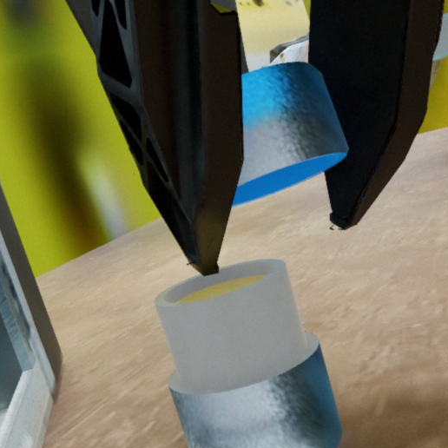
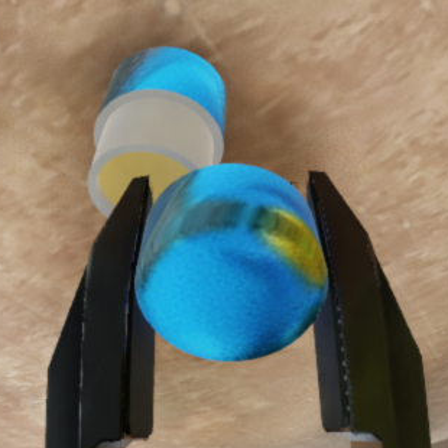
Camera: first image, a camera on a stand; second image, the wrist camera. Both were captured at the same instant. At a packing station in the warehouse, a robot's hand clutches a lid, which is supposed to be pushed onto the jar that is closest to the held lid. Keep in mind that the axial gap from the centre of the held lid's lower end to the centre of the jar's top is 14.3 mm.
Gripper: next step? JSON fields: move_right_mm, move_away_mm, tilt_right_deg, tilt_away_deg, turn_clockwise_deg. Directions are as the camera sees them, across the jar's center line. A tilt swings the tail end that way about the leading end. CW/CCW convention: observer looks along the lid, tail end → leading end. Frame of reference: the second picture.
{"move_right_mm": -18.1, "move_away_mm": 4.5, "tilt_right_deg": -1, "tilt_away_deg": 15, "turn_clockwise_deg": 0}
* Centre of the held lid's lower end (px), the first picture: [272, 183]
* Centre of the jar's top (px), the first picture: [219, 281]
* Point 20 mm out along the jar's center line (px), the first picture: [190, 183]
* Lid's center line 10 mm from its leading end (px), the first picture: [255, 137]
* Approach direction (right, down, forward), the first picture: [0.27, 0.92, 0.27]
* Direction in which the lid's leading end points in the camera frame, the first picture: [0.34, 0.94, 0.02]
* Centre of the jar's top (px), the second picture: [147, 192]
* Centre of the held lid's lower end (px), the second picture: [230, 238]
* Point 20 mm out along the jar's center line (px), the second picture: [133, 262]
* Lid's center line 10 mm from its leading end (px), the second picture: [231, 267]
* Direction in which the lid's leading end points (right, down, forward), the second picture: [-0.02, -0.33, 0.94]
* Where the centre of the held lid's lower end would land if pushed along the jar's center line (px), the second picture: [232, 188]
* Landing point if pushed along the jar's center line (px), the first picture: [290, 250]
